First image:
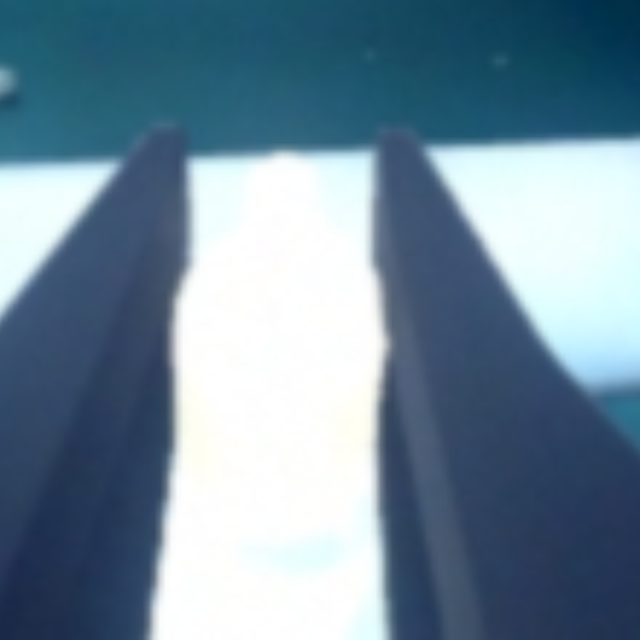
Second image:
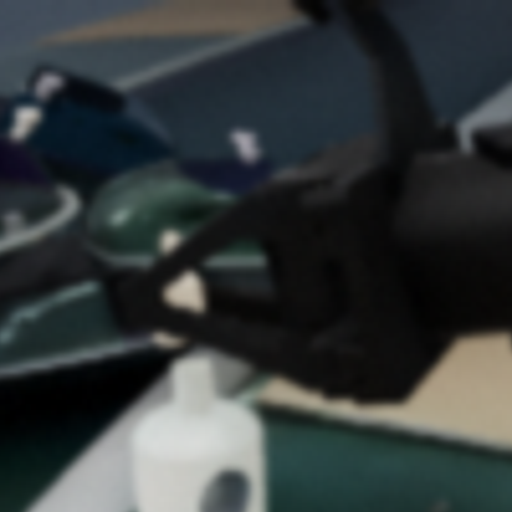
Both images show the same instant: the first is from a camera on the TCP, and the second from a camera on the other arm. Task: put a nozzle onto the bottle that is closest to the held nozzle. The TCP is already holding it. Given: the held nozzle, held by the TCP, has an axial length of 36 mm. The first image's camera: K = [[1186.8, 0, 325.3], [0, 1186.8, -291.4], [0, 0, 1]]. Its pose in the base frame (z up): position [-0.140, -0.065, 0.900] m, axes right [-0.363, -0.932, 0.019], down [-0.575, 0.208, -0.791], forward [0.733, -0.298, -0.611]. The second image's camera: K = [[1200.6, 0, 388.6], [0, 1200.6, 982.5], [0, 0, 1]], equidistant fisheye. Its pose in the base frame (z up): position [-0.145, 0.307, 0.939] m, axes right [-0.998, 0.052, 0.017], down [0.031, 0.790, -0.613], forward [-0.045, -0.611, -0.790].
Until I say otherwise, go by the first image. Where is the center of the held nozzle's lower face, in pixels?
[278, 428]

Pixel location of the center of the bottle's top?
[301, 509]

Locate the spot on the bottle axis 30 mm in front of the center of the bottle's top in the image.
[304, 355]

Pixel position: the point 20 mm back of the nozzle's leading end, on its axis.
[274, 299]

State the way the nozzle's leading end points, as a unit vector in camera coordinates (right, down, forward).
[-0.01, 0.83, 0.57]

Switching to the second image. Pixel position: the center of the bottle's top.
[191, 365]

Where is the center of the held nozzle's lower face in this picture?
[181, 335]

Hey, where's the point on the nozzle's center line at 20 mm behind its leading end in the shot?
[173, 280]

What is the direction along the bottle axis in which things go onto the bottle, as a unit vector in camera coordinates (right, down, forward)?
[-0.02, 0.61, 0.79]

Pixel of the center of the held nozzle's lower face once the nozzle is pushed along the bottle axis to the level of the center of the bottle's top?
[183, 366]

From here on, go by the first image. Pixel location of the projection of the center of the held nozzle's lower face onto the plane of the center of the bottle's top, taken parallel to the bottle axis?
[279, 483]

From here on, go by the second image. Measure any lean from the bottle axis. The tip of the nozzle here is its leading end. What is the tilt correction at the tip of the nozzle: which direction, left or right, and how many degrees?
Left, 3°

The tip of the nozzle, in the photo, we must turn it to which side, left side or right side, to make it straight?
left

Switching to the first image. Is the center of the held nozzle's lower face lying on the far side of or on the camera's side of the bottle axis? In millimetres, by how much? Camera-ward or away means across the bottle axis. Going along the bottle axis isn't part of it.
2.1 mm to the far side

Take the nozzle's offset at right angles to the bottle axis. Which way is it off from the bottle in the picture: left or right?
Left

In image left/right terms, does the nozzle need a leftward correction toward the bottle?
No
